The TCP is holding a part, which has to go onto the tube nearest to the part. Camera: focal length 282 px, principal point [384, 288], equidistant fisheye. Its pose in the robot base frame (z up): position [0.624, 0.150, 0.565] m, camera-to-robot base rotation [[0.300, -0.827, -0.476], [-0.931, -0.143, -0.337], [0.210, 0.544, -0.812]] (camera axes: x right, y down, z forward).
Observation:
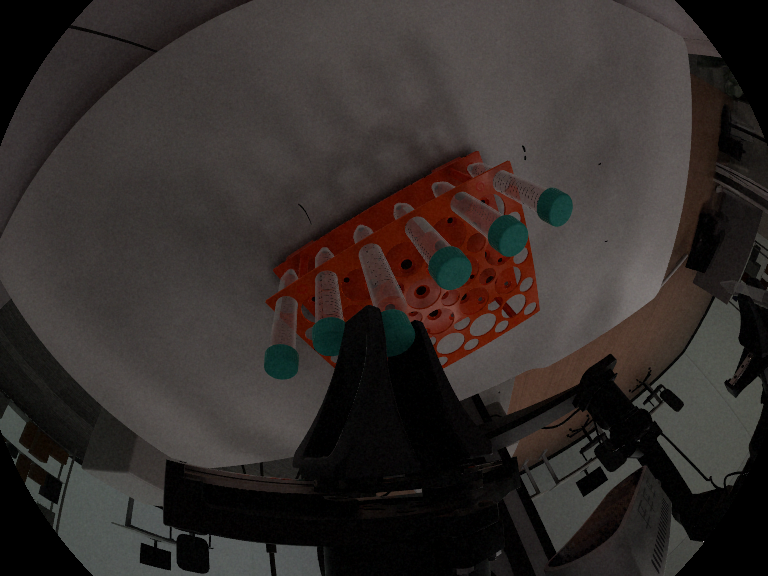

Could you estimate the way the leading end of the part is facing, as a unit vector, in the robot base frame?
[-0.05, 0.08, -1.00]

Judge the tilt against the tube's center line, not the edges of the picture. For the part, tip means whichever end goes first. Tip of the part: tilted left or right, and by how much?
Left by 5°

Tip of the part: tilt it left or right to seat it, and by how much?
Right by 5°

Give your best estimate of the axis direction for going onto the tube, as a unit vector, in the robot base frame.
[0.00, 0.00, -1.00]

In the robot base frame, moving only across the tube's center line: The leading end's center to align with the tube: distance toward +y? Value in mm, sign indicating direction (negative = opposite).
-3.4

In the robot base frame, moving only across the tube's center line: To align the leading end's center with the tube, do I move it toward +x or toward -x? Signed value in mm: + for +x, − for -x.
+3.2

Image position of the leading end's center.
[388, 327]

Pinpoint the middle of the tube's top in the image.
[391, 308]

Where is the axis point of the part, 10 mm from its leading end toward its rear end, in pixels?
[394, 340]

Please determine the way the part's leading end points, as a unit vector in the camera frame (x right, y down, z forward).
[-0.30, -0.52, 0.80]

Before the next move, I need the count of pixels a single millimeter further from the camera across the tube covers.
1.5

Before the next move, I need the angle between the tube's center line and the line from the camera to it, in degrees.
40

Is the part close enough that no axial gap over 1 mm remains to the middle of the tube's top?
no

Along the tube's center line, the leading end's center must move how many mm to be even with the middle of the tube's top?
11.6 mm

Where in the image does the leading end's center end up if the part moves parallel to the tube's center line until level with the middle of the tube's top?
[383, 312]

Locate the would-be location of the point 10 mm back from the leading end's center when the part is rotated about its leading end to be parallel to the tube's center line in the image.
[392, 341]

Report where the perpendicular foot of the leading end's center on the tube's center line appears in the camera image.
[396, 322]
